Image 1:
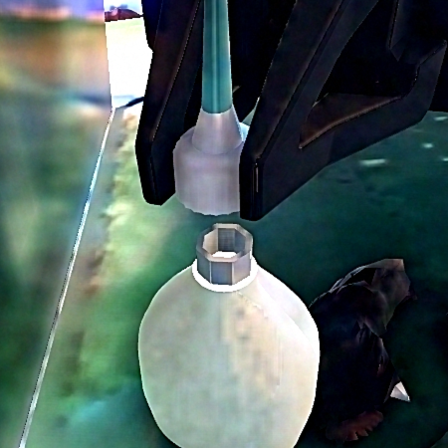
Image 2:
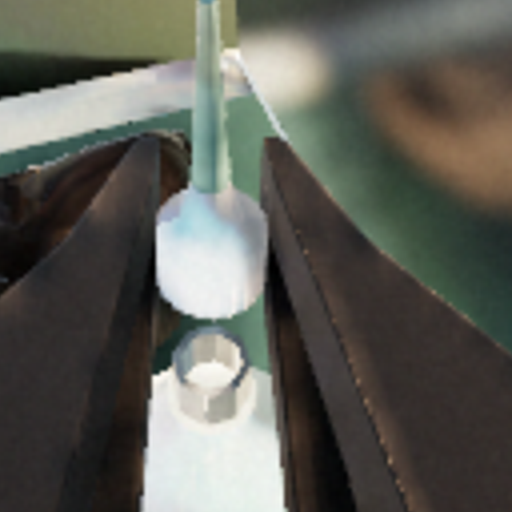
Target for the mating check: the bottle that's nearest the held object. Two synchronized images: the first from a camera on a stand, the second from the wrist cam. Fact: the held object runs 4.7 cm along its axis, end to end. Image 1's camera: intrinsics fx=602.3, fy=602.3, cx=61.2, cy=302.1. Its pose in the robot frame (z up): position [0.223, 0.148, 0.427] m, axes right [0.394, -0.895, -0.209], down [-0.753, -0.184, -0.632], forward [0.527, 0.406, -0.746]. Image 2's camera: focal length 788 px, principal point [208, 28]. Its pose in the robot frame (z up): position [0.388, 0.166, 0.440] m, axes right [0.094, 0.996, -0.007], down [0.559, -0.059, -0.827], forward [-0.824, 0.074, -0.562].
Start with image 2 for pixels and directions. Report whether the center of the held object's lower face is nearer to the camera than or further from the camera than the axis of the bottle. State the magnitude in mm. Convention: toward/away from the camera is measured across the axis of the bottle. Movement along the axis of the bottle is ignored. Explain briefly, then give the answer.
Image 2: bottom at [211, 271], bottle at [211, 360]
Image 1: bottom at [217, 188], bottle at [224, 242]
Let g be the gap along the axis, d the offset away from image 2's camera, and s the offset to the right in image 2
s ≈ 0.2 mm
In image 2 it looks 11.8 mm out along the axis: 0.55 g + 0.84 d = 11.8
In image 1 it looks 10.5 mm out along the axis: 0.7 g - 0.67 d + 0.24 s = 10.5
Solving: g = 17.4 mm, d = 2.6 mm
Answer: 2.6 mm further
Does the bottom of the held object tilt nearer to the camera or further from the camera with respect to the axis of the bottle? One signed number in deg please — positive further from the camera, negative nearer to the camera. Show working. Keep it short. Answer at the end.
If it were straight, the held object would be seen about 39° from end-on
It's seen about 39° from end-on
Its upper end leans 39 - 39 = 0°
Answer: 0
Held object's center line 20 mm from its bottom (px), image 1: [216, 97]
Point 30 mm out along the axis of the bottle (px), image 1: [222, 125]
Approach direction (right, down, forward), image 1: [0.21, 0.63, 0.75]
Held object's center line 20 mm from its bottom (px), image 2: [210, 171]
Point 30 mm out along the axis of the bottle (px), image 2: [210, 226]
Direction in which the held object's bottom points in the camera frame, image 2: [0.01, 0.83, 0.56]
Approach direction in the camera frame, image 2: [0.01, 0.83, 0.56]
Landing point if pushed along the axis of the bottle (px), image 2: [212, 344]
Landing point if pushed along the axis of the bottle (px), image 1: [219, 250]
